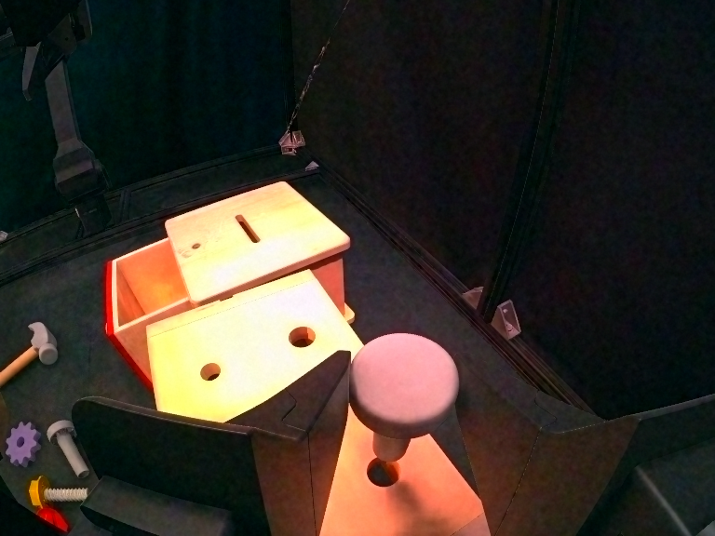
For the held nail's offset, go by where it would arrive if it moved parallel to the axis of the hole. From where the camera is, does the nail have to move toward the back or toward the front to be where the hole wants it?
front
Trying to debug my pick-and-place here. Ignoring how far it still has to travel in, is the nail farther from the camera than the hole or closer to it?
Farther
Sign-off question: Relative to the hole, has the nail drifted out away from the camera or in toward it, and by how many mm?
Out away from the camera, 3.0 mm
